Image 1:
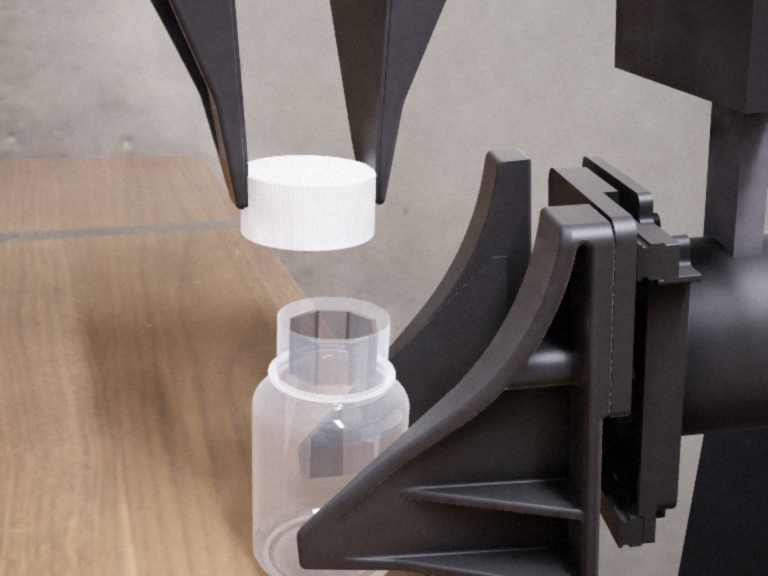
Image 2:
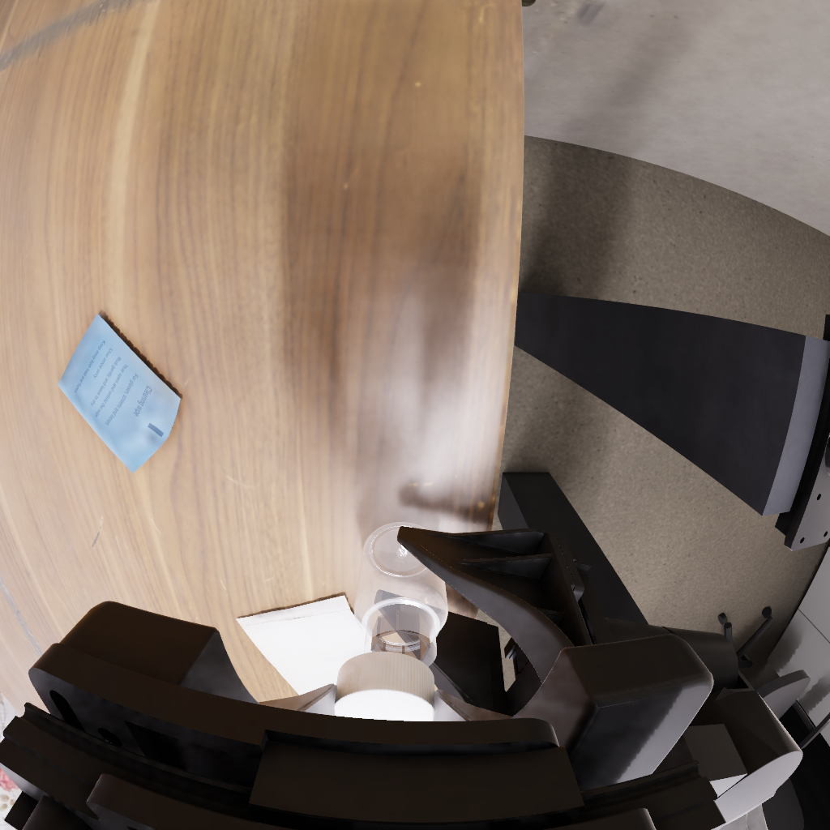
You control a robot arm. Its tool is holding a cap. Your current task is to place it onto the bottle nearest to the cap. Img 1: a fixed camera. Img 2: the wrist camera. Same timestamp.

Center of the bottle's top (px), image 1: [333, 325]
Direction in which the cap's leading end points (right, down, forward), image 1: [-0.04, 0.94, 0.34]

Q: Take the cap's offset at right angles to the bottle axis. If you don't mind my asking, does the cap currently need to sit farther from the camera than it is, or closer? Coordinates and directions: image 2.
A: farther

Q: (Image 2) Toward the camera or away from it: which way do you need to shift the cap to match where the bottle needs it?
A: Away
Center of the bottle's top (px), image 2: [400, 649]
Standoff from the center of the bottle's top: 25.2 mm
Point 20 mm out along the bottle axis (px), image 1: [334, 257]

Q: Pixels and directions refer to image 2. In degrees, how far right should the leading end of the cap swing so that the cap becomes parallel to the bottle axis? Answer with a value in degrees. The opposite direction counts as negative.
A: 0
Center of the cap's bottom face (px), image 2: [385, 680]
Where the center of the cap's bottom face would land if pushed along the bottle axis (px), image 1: [306, 315]
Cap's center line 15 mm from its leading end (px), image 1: [308, 178]
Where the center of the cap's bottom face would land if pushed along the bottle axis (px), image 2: [388, 635]
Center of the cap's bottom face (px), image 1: [307, 231]

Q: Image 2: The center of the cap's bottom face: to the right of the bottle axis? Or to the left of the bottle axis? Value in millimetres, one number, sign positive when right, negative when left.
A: -5.4
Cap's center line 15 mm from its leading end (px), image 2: [384, 711]
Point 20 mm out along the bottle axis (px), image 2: [399, 684]
